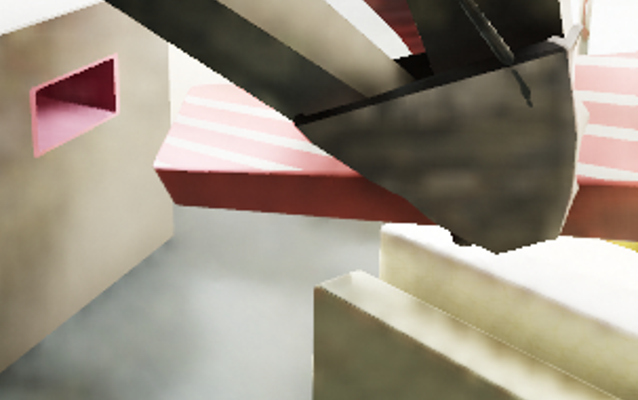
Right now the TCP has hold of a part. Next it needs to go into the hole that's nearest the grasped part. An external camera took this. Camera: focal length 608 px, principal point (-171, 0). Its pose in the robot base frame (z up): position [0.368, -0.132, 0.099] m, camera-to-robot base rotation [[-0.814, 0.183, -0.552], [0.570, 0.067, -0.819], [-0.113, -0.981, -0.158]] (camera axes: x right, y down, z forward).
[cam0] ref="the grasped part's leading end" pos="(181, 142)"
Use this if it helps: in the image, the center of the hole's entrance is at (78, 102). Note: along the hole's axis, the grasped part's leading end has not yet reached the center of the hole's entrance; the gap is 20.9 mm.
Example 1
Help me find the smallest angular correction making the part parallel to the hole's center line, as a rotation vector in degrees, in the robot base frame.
[-15, 0, -2]
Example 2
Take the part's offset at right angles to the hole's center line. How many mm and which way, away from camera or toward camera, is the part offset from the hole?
3 mm away from the camera.
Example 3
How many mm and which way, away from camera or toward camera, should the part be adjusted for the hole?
3 mm toward the camera.
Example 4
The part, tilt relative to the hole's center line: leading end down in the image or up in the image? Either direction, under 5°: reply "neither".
down
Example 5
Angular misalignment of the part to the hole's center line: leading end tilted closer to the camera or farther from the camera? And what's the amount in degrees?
farther, 4.0°
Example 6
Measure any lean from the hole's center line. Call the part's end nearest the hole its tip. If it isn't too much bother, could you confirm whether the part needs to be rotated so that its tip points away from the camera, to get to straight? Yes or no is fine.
No
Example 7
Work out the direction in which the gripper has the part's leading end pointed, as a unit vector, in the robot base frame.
[0.04, -0.97, -0.25]
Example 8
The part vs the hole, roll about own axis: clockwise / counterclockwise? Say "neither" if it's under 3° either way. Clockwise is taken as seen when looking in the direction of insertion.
counterclockwise
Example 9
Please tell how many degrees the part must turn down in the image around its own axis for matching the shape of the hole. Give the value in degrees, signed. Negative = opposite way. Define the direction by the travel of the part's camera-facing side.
-22.7
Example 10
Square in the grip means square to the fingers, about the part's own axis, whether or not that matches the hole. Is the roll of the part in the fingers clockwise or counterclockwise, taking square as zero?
counterclockwise
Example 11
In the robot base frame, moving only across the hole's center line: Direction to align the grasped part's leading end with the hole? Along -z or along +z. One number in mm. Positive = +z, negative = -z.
+4
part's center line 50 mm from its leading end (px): (580, 141)
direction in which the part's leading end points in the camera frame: [-0.55, 0.19, 0.81]
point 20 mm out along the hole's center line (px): (172, 123)
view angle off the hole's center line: 58.4°
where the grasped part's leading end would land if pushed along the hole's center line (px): (83, 117)
